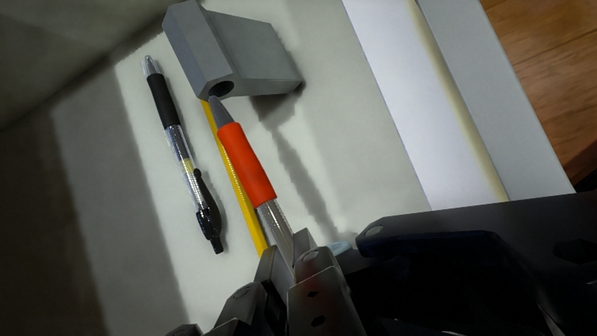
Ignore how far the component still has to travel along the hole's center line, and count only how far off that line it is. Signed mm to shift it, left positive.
-6 mm

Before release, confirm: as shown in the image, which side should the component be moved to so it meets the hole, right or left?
Right

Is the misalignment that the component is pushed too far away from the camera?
Yes

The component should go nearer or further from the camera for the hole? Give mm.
Nearer, 2 mm.
